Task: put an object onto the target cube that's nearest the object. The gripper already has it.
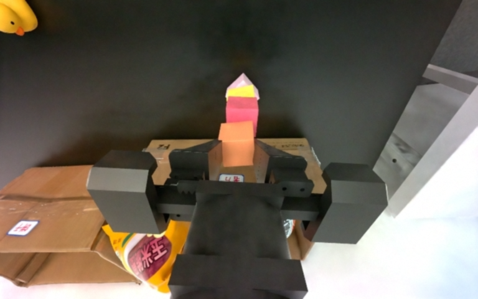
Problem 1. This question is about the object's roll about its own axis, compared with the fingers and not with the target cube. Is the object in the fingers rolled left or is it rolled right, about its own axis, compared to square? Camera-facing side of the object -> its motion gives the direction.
left

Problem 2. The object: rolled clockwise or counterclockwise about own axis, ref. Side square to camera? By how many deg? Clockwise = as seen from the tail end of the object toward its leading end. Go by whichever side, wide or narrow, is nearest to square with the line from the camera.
counterclockwise, 9.1°

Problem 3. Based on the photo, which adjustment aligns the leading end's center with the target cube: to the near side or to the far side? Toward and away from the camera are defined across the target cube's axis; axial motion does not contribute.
near side

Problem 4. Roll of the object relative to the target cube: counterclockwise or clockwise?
counterclockwise

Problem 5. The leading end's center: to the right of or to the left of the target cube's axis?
left

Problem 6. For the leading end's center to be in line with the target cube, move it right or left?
right

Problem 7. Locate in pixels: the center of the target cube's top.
[241, 123]

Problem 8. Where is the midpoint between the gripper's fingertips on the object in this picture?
[239, 140]

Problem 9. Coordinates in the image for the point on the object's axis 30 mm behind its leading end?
[237, 151]

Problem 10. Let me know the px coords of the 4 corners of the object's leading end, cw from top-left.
[221, 123], [252, 120], [254, 144], [226, 146]

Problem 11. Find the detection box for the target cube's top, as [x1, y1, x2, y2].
[225, 108, 258, 137]

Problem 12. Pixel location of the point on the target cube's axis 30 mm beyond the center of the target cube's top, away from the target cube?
[241, 139]

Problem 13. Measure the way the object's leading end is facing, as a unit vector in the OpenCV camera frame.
[0.03, -0.65, 0.76]

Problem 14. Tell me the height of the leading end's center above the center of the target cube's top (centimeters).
0.2 cm

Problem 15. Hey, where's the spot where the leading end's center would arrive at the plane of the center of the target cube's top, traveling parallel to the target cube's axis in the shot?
[238, 133]

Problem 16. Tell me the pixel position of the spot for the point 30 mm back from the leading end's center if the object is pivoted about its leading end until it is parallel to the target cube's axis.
[238, 150]
